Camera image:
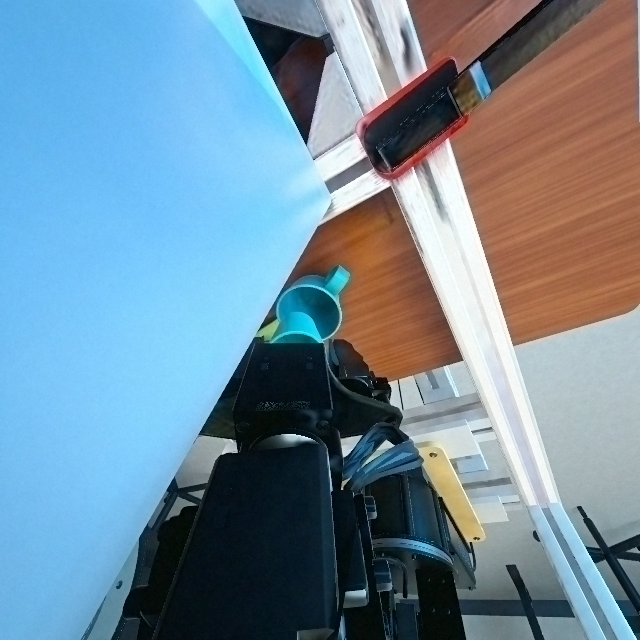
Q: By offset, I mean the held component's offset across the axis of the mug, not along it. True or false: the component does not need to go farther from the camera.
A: True

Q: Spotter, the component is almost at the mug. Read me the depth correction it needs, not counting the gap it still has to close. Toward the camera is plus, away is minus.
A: +3 mm

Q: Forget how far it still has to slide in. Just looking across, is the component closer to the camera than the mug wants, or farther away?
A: farther away

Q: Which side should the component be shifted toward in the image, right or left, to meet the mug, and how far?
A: Right, 5 mm

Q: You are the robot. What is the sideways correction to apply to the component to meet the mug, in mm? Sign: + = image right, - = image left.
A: +5 mm

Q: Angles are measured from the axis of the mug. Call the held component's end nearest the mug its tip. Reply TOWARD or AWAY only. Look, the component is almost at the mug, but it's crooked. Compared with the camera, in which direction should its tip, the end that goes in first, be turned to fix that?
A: TOWARD

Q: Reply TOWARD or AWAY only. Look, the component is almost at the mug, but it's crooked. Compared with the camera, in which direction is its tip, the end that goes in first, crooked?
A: AWAY

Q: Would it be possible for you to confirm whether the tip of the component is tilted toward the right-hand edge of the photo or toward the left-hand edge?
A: It is tilted toward the left-hand edge.

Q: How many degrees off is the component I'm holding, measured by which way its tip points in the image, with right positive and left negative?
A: -7°
